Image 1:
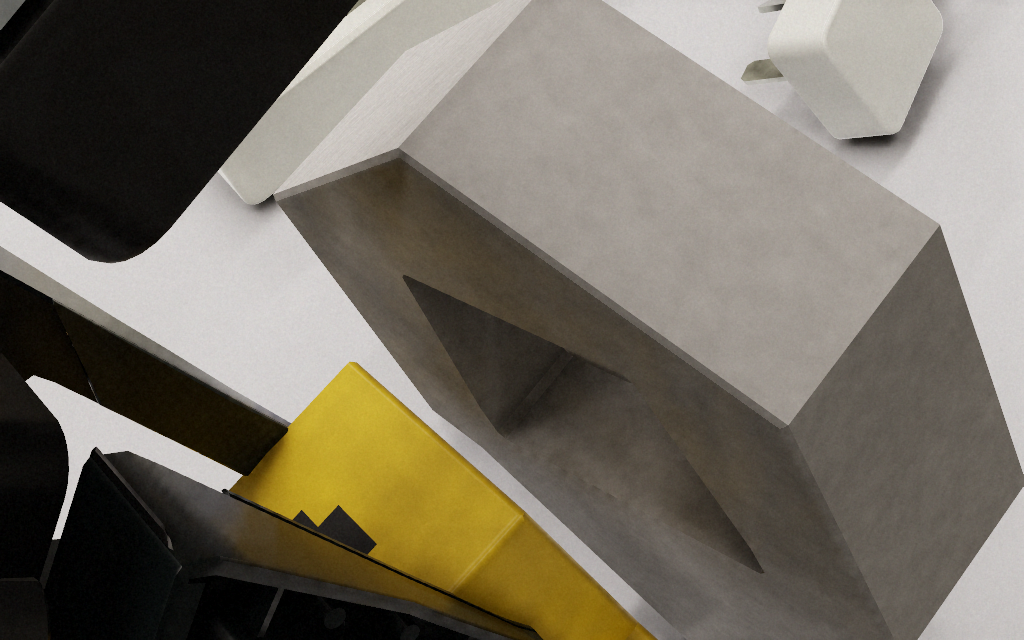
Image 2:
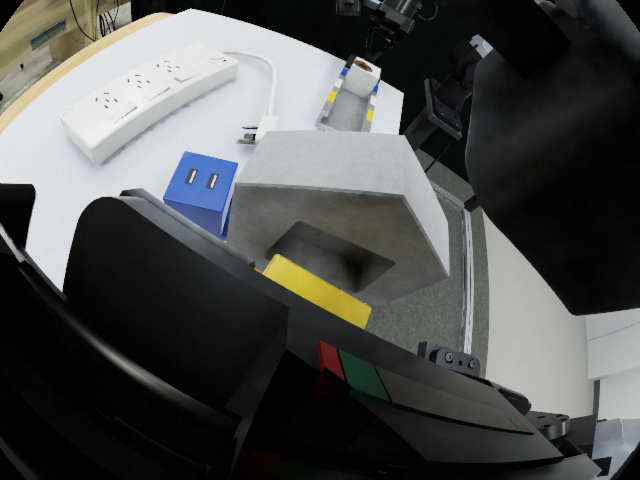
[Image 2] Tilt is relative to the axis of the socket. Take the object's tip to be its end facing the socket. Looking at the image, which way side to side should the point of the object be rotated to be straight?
Left
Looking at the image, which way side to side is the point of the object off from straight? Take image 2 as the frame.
Right
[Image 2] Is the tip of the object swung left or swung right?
It's swung right.
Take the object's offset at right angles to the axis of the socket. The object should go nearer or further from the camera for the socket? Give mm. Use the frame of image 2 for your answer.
Nearer, 4 mm.
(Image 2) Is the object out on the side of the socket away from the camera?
Yes
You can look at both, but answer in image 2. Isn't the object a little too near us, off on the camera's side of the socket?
No
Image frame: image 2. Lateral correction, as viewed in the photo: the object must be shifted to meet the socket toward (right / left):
Right
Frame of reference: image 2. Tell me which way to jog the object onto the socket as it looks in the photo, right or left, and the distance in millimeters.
Right, 5 millimeters
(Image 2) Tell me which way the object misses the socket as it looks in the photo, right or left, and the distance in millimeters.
Left, 5 millimeters
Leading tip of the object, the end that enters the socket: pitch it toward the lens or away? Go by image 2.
Away
